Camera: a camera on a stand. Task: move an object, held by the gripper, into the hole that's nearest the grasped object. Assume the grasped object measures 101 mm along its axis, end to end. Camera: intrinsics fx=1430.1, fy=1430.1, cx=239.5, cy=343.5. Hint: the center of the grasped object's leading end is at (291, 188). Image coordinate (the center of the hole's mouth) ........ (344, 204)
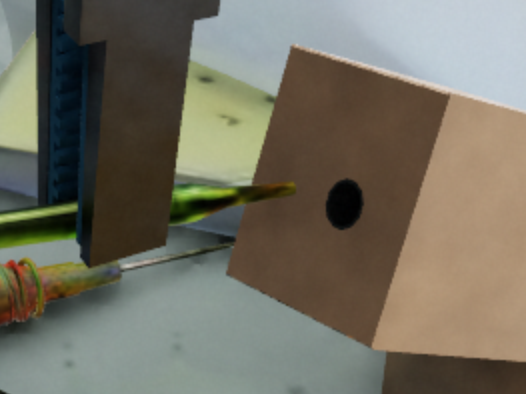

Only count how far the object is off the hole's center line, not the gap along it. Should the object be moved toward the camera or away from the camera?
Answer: toward the camera
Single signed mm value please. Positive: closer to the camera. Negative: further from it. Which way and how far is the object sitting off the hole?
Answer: -2.4
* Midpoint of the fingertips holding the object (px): (101, 221)
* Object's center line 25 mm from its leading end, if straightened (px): (202, 172)
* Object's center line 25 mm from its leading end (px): (192, 202)
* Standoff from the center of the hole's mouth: 14.2 mm
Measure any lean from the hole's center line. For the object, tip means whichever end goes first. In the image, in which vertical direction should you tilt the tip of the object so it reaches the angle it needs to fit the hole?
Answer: Down
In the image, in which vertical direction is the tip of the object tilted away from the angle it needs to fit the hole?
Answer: Up
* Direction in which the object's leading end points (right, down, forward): [0.82, -0.18, 0.54]
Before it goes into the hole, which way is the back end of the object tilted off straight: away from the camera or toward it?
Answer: The back end is tilted 7° away from the camera.
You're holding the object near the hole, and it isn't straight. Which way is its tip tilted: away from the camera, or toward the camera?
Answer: toward
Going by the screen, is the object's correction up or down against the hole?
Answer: The correction is down on the screen.
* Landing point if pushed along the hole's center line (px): (337, 196)
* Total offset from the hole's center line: 2.8 mm
